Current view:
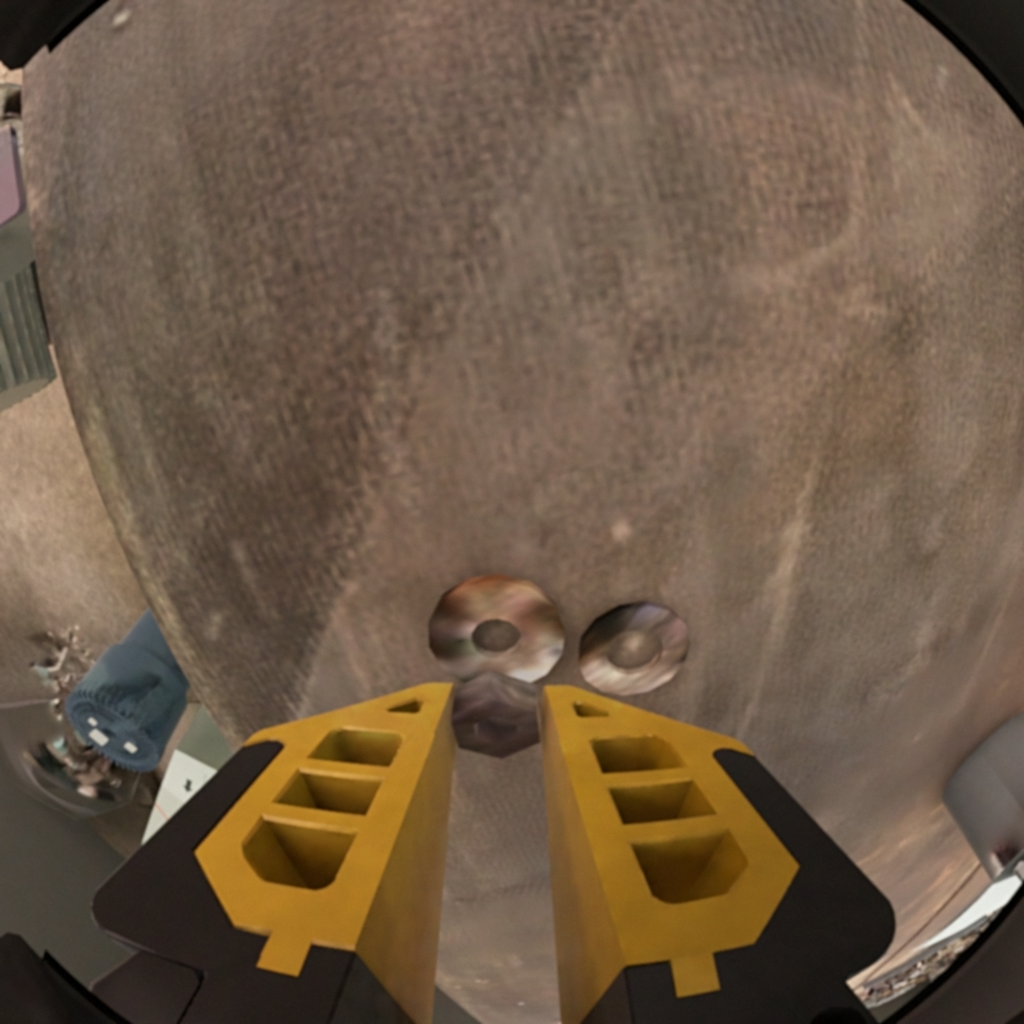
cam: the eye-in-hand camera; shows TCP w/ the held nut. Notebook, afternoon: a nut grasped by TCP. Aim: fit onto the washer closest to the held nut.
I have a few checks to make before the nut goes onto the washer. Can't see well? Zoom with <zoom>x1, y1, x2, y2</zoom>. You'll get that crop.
<zoom>370, 500, 630, 760</zoom>
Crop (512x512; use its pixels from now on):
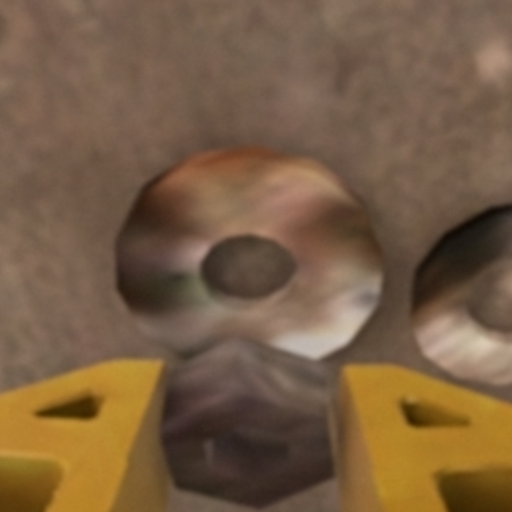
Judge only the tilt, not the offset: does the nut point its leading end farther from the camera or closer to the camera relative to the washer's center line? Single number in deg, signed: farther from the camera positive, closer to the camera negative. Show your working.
Leading end at [249, 399]
10 mm back along its center line: [248, 482]
If it were straight, that would be at [250, 476]
The difference has a component of 6.3 px farther from the camera
At about 7.41 px/mm, that's 6.3 / 7.41 = 0.9 mm
Its rear end leans asin(0.9 / 10) = 5° that way, so its leading end points closer to the camera
Answer: -5
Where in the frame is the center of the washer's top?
[248, 274]
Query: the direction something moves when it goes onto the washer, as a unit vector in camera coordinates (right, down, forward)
[-0.03, -0.39, 0.92]
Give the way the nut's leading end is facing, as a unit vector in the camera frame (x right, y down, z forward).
[0.00, -0.47, 0.88]
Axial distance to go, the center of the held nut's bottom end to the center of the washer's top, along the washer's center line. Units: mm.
19.6 mm
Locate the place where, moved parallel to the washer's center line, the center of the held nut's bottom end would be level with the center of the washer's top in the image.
[249, 277]
